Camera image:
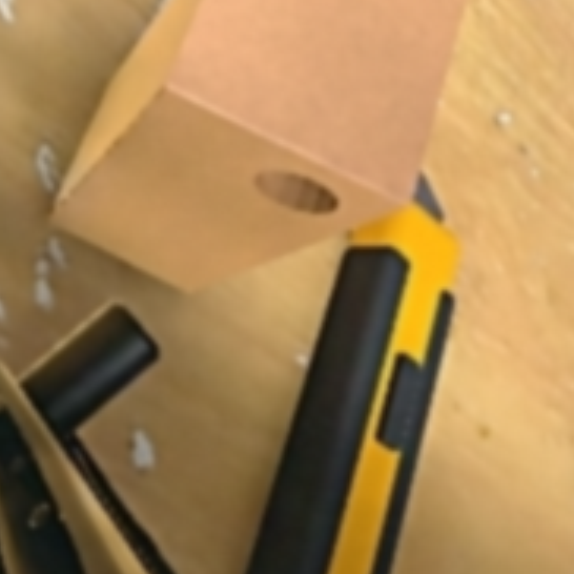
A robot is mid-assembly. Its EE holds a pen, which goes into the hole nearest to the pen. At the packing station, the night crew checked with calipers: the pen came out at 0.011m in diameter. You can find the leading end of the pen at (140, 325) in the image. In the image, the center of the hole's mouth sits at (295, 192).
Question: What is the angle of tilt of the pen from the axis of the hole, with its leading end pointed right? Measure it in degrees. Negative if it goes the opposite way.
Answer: +28
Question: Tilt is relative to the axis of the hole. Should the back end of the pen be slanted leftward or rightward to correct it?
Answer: It should be slanted rightward.
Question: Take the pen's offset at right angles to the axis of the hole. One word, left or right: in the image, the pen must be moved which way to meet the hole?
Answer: right
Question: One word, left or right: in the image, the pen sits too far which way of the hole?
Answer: left
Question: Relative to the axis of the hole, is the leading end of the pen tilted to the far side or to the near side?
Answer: near side
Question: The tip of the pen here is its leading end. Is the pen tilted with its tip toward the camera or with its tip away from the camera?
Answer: It's tilted 11° with its tip toward the camera.
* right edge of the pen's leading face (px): (165, 355)
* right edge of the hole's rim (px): (338, 207)
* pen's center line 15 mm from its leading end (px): (65, 388)
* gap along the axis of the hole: 28.5 mm
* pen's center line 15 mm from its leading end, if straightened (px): (103, 419)
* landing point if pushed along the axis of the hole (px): (202, 168)
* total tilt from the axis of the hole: 30 degrees
